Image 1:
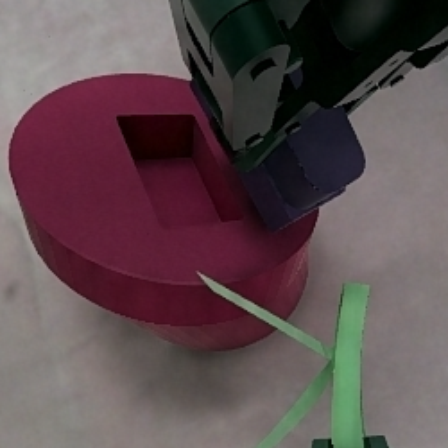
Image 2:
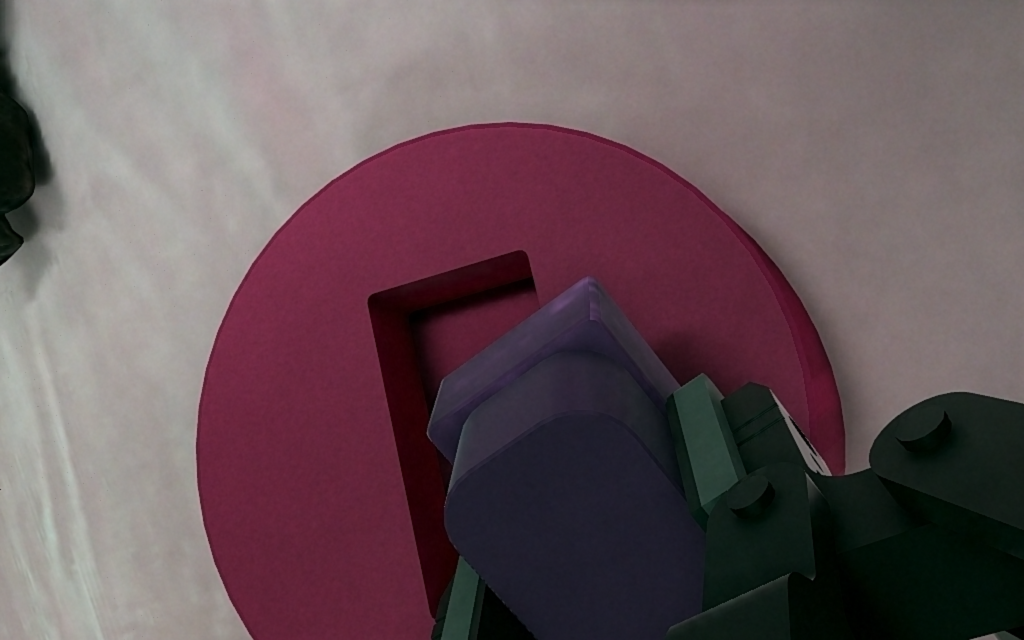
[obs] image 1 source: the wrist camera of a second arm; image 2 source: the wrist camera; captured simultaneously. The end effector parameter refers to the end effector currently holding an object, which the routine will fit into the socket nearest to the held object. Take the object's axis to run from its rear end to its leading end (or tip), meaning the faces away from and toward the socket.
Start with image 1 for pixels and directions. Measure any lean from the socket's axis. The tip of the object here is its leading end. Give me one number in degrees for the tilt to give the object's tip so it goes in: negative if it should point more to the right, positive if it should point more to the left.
-15°

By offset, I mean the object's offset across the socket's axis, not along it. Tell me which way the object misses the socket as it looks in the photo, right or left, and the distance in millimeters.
Right, 33 millimeters

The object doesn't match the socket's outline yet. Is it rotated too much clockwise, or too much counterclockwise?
It's rotated too much counterclockwise.

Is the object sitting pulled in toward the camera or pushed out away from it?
Pulled in toward the camera, 1 mm.

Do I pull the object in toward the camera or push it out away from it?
Push it out away from the camera, 1 mm.

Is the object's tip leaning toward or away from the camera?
It's leaning away from the camera.

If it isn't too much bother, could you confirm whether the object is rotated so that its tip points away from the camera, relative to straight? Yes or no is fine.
Yes

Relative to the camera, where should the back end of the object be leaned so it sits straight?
Away from the camera
